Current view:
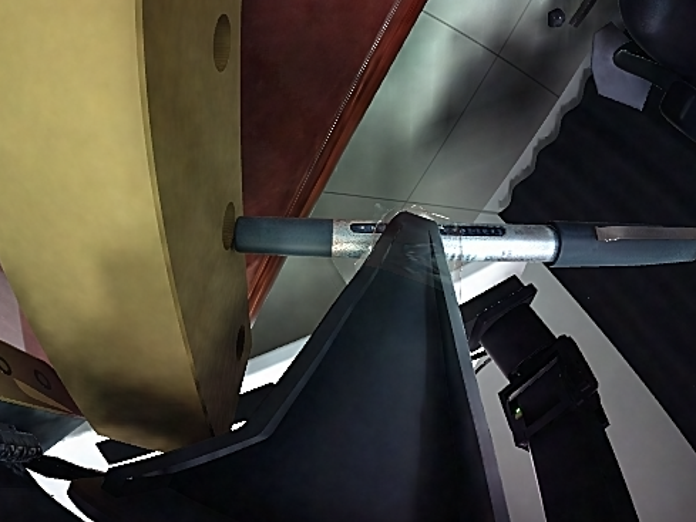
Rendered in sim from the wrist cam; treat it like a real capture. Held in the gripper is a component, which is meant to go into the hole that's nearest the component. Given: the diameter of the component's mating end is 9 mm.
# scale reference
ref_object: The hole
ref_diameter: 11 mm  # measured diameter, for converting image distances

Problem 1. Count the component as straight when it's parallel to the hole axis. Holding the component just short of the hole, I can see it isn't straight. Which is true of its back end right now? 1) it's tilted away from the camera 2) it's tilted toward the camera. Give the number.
1

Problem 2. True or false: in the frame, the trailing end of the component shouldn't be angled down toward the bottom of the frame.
False

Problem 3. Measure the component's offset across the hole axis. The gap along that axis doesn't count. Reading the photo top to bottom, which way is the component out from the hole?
Toward the bottom

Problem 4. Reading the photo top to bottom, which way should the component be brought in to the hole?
Toward the top

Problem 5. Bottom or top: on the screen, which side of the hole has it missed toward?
bottom

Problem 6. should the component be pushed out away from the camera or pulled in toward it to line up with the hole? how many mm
pulled in toward the camera, 4 mm
